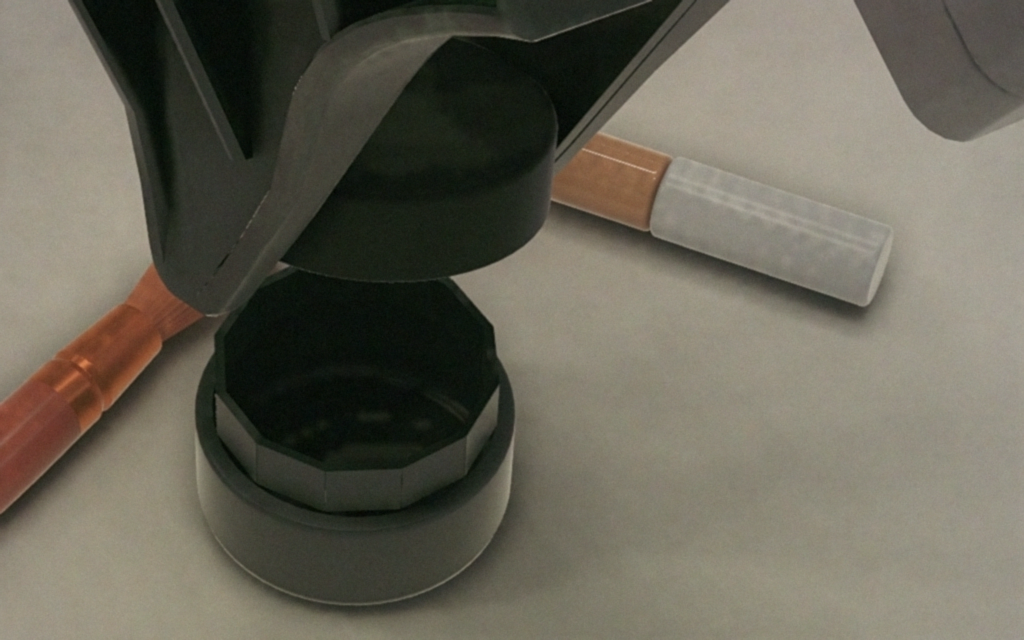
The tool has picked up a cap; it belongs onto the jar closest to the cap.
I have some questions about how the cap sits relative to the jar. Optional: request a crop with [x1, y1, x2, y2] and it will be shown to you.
[0, 0, 610, 610]
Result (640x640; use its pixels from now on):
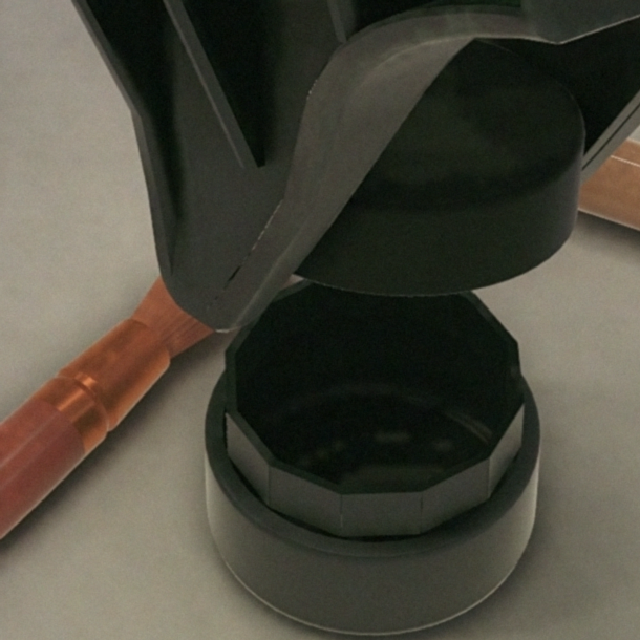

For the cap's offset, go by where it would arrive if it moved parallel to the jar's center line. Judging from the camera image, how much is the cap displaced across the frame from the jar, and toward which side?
2 mm toward the right

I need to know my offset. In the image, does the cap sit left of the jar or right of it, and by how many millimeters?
Right of it, 2 mm

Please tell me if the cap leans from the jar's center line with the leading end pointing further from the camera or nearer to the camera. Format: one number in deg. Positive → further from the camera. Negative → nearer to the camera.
-16

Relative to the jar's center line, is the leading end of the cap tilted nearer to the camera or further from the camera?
Nearer

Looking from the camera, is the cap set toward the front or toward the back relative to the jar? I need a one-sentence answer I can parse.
It is set toward the back.

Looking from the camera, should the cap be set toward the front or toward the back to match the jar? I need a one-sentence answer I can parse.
It should be set toward the front.
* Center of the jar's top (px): (373, 376)
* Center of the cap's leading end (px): (395, 199)
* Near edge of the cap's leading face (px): (395, 298)
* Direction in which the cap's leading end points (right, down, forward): [-0.08, 0.83, 0.55]
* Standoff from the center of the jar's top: 34 mm
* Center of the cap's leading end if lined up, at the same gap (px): (376, 210)
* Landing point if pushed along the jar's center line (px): (391, 366)
